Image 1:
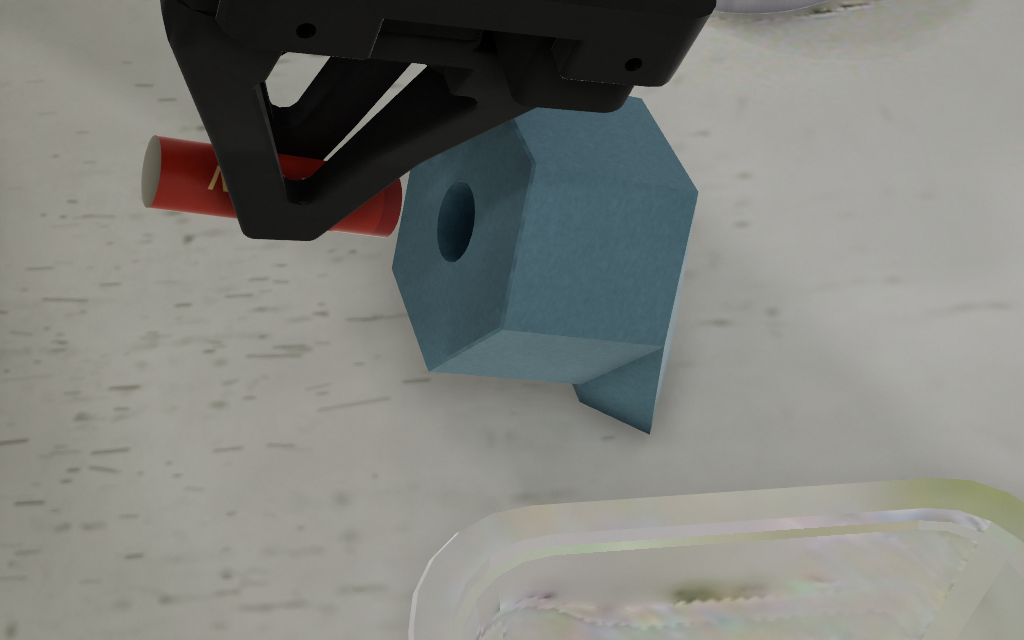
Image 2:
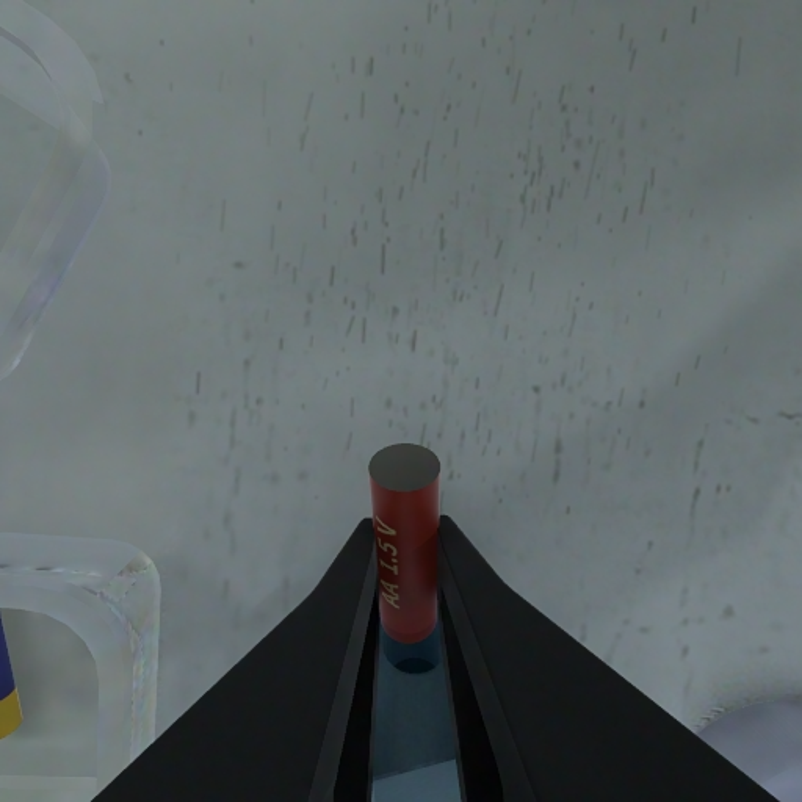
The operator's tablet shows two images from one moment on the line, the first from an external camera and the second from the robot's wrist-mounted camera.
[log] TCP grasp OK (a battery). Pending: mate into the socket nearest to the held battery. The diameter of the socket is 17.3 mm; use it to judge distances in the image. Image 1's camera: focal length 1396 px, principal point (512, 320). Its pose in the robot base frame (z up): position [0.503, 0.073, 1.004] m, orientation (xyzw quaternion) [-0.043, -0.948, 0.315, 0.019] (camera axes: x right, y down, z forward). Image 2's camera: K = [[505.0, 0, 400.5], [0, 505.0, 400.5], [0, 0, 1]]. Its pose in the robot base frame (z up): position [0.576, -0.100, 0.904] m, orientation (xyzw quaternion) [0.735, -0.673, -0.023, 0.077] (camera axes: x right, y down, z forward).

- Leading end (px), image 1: (393, 205)
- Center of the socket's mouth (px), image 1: (455, 221)
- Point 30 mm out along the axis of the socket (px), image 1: (322, 202)
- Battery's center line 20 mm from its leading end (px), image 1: (300, 192)
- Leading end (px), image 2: (408, 619)
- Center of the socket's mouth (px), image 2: (414, 641)
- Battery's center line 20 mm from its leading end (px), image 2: (407, 566)
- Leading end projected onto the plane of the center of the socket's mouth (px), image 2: (409, 655)
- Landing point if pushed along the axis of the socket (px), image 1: (464, 215)

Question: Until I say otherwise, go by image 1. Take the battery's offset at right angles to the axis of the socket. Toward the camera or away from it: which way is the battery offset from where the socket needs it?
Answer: Toward

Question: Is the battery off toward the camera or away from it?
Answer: toward

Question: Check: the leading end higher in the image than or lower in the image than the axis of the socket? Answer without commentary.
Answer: Higher

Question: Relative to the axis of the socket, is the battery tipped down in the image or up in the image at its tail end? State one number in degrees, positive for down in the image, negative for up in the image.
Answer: 0
